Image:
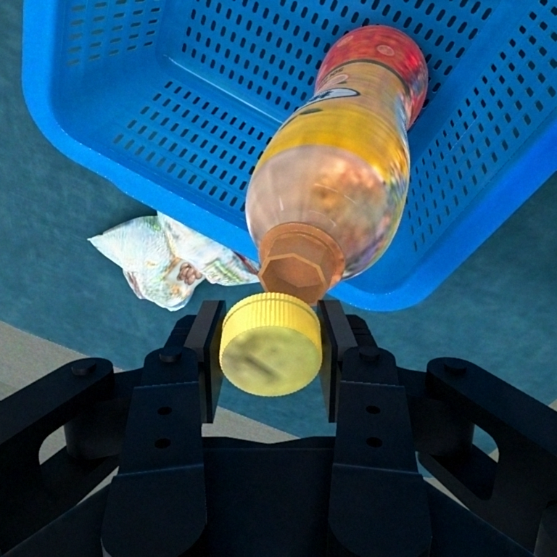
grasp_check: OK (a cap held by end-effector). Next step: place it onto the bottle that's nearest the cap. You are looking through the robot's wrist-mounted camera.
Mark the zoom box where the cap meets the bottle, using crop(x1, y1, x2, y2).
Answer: crop(170, 210, 380, 420)
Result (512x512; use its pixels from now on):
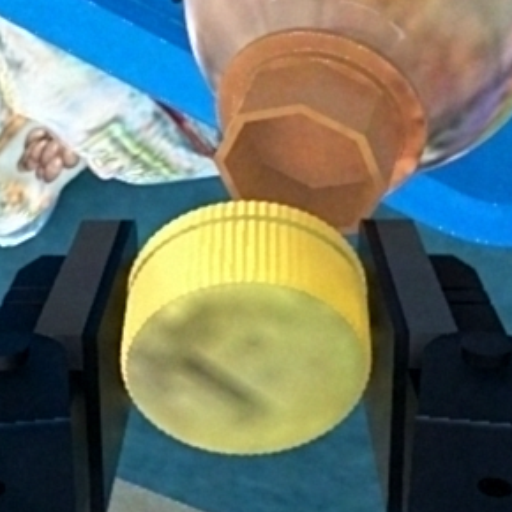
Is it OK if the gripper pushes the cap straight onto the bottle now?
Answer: No. Tilt the cap's rear end 13.8 degrees left and 9.3 degrees away from the camera, pivoting on its leading end. Shift the cap 1.9 mm towards the camera. Then guide it straight on.
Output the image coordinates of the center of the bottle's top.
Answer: [298, 175]
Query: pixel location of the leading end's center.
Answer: [247, 295]
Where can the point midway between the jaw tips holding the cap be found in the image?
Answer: [247, 306]
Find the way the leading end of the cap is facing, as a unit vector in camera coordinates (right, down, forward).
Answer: [-0.01, -0.58, 0.82]
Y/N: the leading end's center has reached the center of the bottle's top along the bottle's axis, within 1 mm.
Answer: No
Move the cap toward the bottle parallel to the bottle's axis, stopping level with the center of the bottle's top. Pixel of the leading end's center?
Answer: [290, 183]
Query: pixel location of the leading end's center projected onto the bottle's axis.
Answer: [256, 288]
